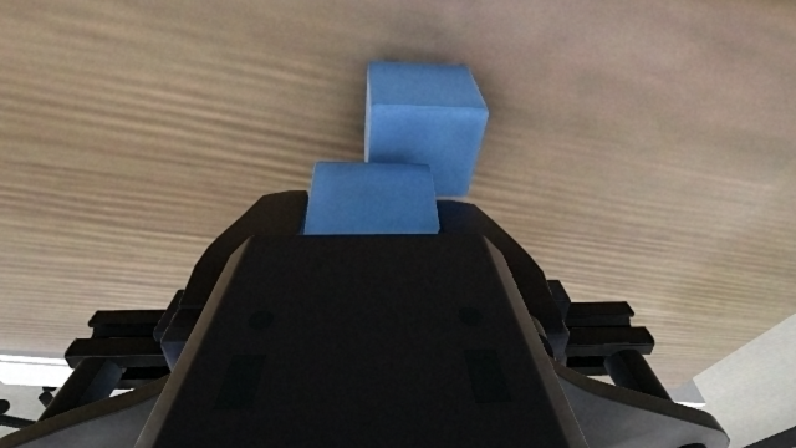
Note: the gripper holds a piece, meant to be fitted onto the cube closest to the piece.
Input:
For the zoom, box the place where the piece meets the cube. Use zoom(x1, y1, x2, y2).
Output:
zoom(200, 10, 590, 400)
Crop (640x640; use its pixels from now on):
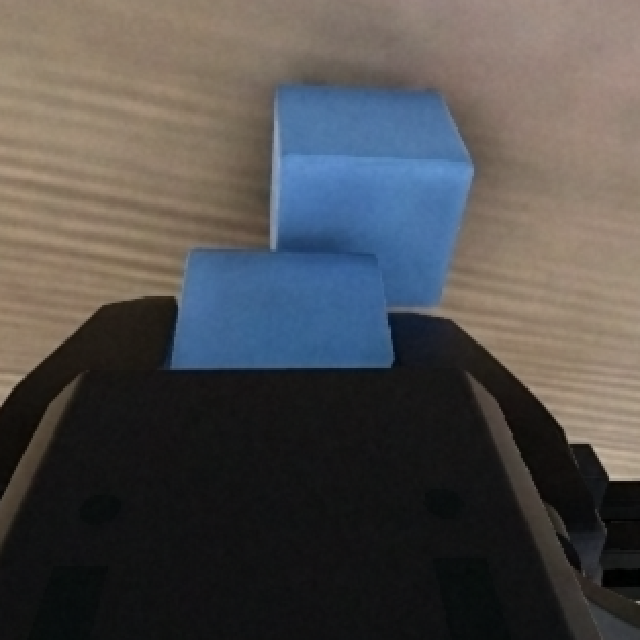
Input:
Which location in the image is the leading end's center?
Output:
[281, 315]
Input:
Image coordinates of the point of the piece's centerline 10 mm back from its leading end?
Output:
[282, 360]
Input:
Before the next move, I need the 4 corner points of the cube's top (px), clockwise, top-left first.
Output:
[279, 157], [478, 167], [439, 312], [272, 308]
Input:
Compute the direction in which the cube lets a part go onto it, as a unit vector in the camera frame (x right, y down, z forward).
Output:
[-0.06, -0.71, 0.70]
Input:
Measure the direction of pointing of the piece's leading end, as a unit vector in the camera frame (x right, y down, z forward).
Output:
[-0.05, -0.74, 0.67]
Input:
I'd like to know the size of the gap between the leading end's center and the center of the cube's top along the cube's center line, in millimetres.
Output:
4.3 mm
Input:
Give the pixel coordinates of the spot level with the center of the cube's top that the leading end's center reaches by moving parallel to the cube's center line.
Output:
[281, 299]
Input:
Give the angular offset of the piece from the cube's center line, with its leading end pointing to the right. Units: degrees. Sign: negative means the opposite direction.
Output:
0.7
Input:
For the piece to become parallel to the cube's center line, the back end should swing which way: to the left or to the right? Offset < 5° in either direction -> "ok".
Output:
ok
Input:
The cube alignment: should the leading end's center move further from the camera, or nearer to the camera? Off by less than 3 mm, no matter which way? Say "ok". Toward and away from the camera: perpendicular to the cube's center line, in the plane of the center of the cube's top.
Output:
nearer
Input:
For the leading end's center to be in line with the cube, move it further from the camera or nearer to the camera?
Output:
nearer
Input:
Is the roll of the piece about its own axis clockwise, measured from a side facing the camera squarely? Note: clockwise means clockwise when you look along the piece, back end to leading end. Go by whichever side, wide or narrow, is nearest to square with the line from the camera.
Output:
yes
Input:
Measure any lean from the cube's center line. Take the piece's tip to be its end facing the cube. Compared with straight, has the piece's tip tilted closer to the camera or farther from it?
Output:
Closer to the camera.
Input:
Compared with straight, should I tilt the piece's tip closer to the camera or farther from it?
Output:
Farther from the camera.
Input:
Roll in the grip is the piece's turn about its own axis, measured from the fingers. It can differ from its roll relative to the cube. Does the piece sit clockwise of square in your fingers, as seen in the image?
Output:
Yes
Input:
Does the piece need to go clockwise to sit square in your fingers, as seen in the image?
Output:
No
